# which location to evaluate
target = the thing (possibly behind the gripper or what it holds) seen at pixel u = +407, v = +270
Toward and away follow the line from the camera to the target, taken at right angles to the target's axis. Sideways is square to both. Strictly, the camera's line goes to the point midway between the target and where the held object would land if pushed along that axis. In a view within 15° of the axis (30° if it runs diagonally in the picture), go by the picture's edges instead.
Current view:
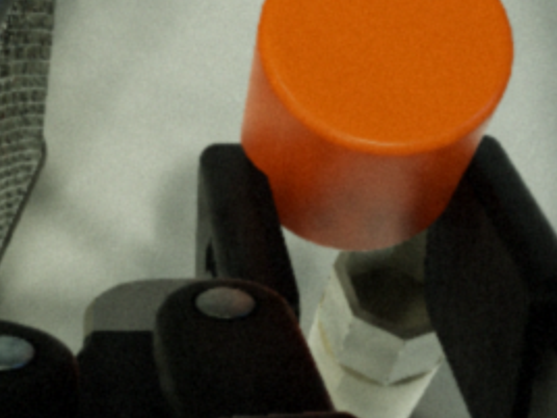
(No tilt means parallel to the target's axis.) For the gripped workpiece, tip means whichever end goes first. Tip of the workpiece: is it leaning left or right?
Left.
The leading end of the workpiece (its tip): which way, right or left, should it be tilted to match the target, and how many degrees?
Right, 2°
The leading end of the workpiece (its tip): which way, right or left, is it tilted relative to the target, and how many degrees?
Left, 2°
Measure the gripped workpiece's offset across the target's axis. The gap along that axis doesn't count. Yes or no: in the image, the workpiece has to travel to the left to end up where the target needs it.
No
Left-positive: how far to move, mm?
-10.9 mm
